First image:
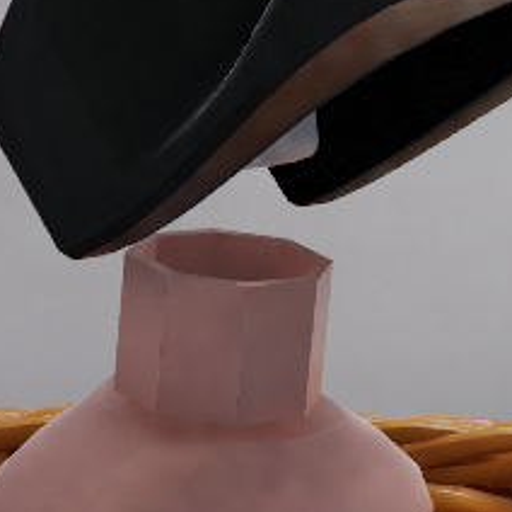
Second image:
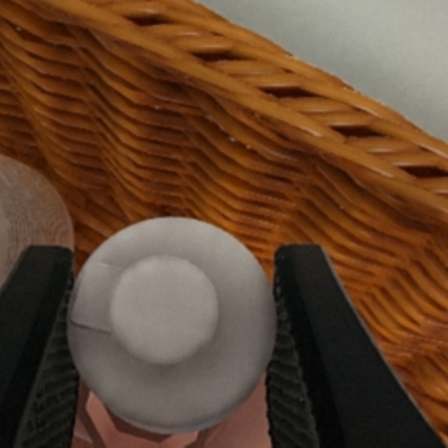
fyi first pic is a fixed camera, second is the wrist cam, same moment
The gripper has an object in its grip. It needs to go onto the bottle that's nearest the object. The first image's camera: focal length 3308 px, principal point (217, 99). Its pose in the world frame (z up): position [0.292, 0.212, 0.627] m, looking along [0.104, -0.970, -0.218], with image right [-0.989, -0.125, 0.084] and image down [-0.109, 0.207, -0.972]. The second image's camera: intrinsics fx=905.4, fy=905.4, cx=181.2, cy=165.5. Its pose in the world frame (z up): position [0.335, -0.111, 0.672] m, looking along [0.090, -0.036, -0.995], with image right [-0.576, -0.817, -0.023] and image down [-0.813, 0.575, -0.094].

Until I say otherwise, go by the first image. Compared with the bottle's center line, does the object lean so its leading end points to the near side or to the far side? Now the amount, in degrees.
10 degrees to the near side
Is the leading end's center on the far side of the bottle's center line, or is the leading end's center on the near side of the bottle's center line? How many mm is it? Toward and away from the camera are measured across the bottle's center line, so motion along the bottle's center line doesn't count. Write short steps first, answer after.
Leading end at (191, 168), bottle at (230, 256)
Gap along the axis ≈ 6.0 mm
Pushed straight on, it lands at (185, 227)
Its miss has a component of 24.8 px to the far side
Scale that way ≈ 2.69 px/mm
Offset = 24.8 / 2.69 = 9.2 mm
Answer: 9.2 mm to the far side
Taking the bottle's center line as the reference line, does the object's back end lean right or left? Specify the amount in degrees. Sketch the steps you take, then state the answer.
Leading end at (191, 168)
10 mm back along its center line: (180, 66)
If it were straight, that would be at (199, 68)
The difference has a component of 19.0 px left
At about 10.23 px/mm, that's 19.0 / 10.23 = 1.9 mm
Its back end leans asin(1.9 / 10) = 11° that way, so its leading end points right
Answer: 11 degrees left
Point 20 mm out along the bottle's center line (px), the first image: (248, 52)
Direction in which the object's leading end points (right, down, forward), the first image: [0.10, 0.99, 0.04]
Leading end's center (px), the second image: (174, 336)
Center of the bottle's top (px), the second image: (147, 401)
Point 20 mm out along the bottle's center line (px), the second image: (137, 429)
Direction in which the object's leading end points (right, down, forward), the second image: [0.02, 0.34, 0.94]
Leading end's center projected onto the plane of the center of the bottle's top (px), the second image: (175, 332)
